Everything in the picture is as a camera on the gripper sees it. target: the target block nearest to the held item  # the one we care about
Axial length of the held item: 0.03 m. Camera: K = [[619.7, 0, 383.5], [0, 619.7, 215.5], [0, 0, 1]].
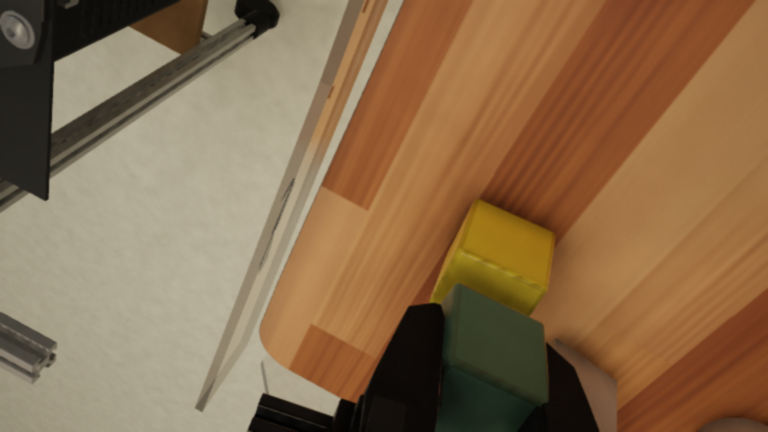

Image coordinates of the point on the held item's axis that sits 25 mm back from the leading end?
(471, 402)

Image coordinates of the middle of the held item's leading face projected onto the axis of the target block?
(475, 332)

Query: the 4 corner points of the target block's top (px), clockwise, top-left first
(456, 248), (549, 290), (508, 349), (425, 310)

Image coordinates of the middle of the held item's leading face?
(476, 331)

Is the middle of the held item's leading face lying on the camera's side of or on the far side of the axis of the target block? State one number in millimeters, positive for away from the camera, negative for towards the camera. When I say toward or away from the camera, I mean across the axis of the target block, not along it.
-0.3

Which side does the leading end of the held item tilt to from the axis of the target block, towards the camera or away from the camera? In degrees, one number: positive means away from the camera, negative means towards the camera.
1

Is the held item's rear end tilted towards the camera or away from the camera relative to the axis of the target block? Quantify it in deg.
Towards, 1 degree

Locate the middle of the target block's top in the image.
(483, 301)

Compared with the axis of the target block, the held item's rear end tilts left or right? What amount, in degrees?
Right, 8 degrees

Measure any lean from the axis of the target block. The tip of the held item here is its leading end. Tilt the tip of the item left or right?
Right

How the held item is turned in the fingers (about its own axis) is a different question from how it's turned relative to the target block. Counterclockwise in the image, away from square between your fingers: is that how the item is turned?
No

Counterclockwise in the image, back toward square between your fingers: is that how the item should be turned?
Yes

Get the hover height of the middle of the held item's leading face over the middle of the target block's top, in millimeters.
13.6 mm

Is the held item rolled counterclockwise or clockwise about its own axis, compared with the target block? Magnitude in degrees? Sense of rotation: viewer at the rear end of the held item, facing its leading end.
Clockwise, 8 degrees

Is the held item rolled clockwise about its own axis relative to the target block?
Yes

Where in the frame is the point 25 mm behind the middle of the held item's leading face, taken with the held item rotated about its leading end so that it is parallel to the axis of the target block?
(457, 400)

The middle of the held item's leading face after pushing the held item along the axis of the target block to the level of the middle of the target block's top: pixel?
(484, 300)

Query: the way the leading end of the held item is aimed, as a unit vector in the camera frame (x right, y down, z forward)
[0.17, -0.56, 0.81]

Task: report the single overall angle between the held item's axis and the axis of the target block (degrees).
8 degrees
